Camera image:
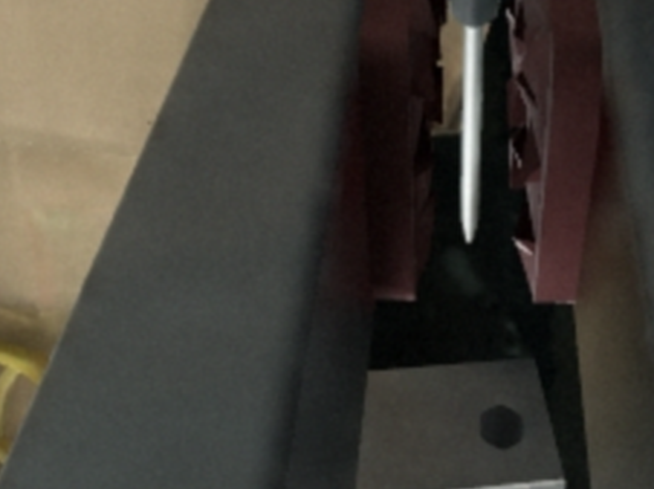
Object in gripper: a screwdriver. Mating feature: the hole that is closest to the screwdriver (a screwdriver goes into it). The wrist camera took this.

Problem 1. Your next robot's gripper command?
Swing the screwdriver's tail end 2° to the right and 9° away from the viewer, pivoting on its leading end. Move the screwdriver 5.8 mm to the right and 3.6 mm toward the viewer. Then guide it straight in.
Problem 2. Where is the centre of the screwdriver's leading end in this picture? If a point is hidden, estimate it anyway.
[469, 238]
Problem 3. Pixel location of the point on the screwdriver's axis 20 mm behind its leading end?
[471, 109]
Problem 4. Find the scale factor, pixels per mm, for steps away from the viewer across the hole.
8.0
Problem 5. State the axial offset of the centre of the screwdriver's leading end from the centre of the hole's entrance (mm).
24.8 mm
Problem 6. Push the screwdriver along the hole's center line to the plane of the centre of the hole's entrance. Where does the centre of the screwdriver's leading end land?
[456, 391]
